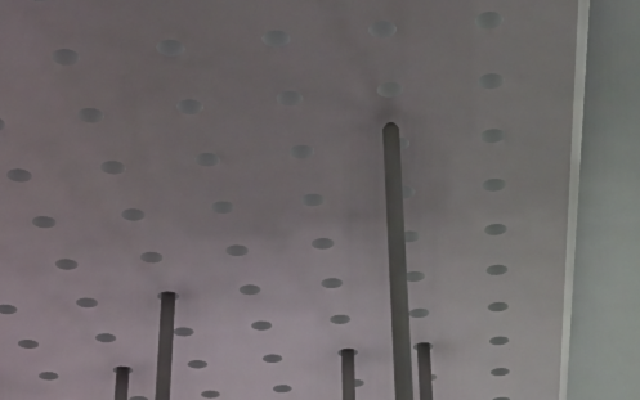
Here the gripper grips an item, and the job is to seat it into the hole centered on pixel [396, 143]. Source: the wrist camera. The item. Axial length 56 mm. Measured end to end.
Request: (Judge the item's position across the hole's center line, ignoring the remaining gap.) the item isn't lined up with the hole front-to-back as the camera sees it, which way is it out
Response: forward, toward the camera
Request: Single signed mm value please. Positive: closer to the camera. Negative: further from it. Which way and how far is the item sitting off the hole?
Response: 5.0
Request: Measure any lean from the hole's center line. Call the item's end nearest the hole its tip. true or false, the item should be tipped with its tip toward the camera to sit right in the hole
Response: false
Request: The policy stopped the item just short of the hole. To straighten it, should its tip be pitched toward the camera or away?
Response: Its tip should be pitched away from the camera.
